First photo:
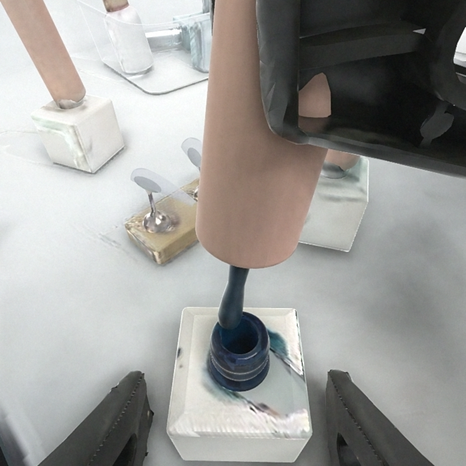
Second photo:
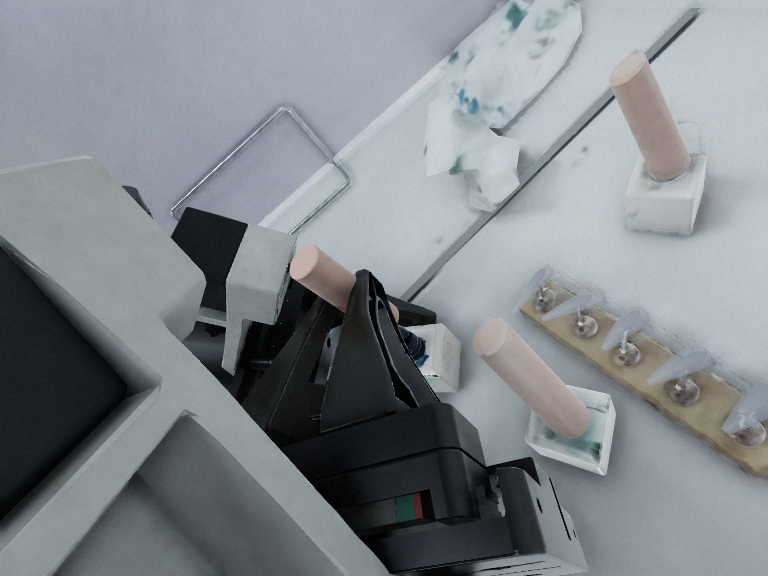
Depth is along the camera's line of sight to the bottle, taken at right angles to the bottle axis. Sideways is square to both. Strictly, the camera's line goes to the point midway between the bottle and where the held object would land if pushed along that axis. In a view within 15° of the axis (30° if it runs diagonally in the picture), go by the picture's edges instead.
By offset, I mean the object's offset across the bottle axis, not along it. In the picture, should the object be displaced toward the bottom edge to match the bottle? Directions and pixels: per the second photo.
Yes
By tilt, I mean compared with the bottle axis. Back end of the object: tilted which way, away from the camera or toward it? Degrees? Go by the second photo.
Toward the camera, 8°
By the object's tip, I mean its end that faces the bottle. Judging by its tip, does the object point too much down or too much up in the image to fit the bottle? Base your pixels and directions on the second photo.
up
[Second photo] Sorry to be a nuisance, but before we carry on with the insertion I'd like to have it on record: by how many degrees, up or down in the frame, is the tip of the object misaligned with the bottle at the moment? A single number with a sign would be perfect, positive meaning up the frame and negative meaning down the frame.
+3°
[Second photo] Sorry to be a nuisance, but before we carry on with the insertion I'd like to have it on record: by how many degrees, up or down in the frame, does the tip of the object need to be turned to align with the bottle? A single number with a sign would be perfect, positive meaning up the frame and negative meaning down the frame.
-3°
